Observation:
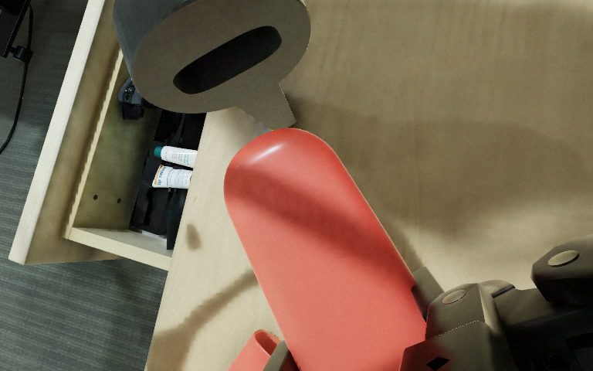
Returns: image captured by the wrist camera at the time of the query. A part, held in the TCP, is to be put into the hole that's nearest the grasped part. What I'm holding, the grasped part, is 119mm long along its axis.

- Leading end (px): (258, 139)
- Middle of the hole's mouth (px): (228, 62)
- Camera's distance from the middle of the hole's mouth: 12.7 cm
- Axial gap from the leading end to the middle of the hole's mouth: 27 mm
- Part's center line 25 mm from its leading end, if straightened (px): (290, 215)
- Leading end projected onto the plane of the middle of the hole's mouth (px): (227, 66)
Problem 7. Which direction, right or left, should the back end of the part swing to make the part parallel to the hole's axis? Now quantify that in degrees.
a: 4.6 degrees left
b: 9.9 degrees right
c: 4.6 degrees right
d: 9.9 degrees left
a
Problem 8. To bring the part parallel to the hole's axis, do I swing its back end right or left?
Left
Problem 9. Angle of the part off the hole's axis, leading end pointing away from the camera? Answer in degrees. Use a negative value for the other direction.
-7.3
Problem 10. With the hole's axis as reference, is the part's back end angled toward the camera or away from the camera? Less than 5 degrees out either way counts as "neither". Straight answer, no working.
Away
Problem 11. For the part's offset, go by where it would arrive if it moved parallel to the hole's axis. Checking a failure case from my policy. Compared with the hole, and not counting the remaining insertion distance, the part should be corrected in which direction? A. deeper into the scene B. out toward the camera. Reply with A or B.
B
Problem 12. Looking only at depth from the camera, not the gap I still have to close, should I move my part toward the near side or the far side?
Toward the near side.
